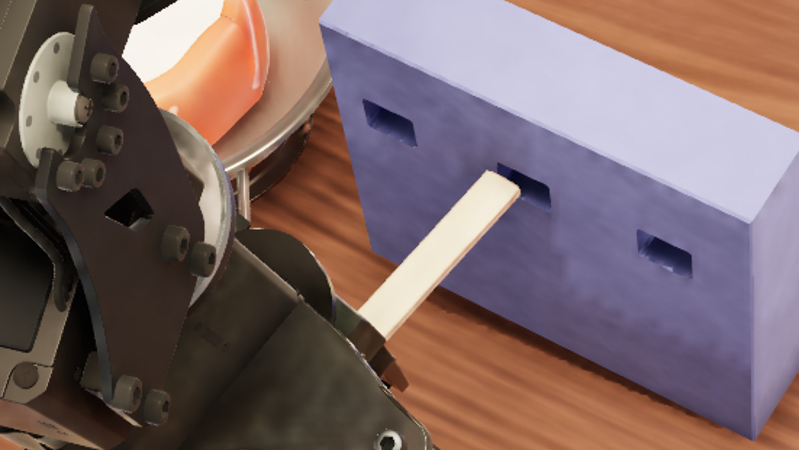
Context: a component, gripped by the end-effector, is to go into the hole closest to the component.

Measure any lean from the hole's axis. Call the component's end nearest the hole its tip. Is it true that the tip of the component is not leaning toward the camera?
No
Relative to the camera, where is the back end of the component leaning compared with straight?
Away from the camera
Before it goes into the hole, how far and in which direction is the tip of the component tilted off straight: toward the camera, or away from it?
11° toward the camera
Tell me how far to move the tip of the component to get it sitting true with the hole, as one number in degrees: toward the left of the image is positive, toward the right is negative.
6°
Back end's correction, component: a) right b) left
a
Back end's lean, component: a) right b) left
b
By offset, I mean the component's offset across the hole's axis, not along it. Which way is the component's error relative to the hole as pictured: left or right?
Left
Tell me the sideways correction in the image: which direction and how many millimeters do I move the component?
Right, 3.8 mm
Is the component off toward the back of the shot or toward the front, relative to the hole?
Toward the front
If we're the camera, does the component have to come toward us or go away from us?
away from us
